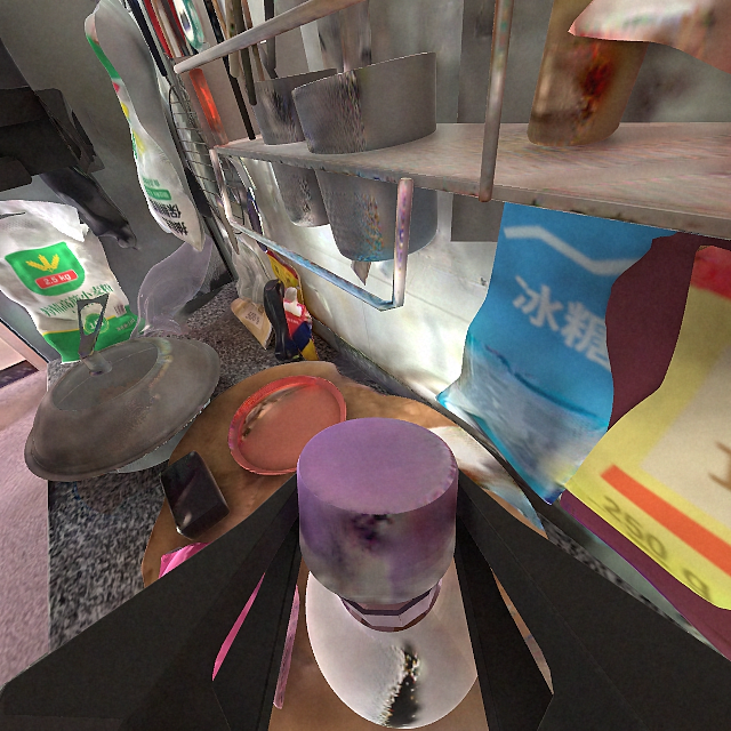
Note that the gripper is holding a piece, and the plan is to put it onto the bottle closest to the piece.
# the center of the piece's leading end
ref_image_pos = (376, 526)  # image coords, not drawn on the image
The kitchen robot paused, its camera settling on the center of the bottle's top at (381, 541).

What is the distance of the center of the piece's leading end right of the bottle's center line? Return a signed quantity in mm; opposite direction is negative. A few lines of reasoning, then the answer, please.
Leading end at (376, 526), bottle at (381, 541)
Gap along the axis ≈ 14.8 mm
Pushed straight on, it lands at (381, 541)
Its miss has a component of 0.2 px left
Scale that way ≈ 2.83 px/mm
Offset = 0.2 / 2.83 = 0.1 mm
So: -0.1

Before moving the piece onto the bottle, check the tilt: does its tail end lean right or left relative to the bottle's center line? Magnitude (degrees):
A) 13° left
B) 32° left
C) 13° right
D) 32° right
C

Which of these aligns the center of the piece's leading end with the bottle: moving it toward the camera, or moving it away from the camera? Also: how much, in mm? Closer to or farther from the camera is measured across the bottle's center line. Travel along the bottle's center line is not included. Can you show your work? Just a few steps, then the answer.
Leading end at (376, 526), bottle at (381, 541)
Gap along the axis ≈ 14.8 mm
Pushed straight on, it lands at (381, 541)
Its miss has a component of 0.2 px away from the camera
Scale that way ≈ 3.06 px/mm
Offset = 0.2 / 3.06 = 0.1 mm
So: Toward, 0.1 mm

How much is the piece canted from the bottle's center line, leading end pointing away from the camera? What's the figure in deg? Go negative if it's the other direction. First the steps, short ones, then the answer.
Leading end at (376, 526)
20 mm back along its center line: (376, 475)
If it were straight, that would be at (369, 500)
The difference has a component of 24.7 px away from the camera
At about 3.33 px/mm, that's 24.7 / 3.33 = 7.4 mm
Its tail end leans asin(7.4 / 20) = 22° that way, so its leading end points toward the camera
So: -22

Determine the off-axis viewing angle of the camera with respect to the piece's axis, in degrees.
43°

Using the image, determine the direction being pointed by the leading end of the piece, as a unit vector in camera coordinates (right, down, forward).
[0.01, 0.94, 0.33]

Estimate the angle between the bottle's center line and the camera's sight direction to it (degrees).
17°
